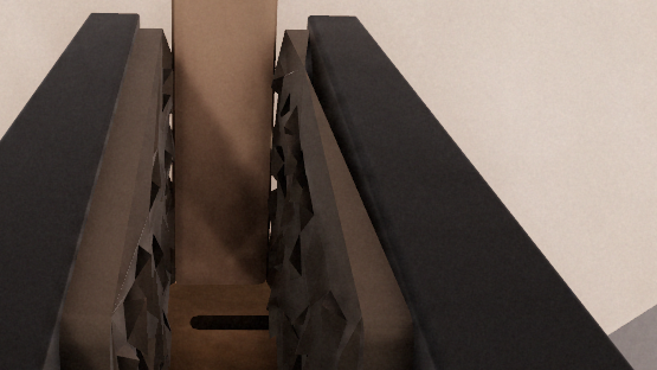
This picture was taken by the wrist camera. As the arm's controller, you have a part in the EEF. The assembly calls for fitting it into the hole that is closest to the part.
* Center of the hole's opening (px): (239, 322)
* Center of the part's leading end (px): (220, 283)
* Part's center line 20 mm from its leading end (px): (223, 62)
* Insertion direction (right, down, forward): [-0.02, 0.93, 0.37]
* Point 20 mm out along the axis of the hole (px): (244, 117)
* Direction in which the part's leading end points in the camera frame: [-0.02, 0.94, 0.35]
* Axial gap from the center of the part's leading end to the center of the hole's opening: 5.2 mm
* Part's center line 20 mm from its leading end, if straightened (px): (224, 63)
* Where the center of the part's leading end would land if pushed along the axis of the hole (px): (219, 333)

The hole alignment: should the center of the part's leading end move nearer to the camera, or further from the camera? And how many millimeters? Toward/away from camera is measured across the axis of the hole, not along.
Further, 2.1 mm

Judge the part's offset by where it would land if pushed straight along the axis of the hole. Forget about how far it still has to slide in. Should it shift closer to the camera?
No

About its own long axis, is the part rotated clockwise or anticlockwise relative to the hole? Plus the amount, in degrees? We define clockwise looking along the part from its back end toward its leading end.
Anticlockwise, 1°
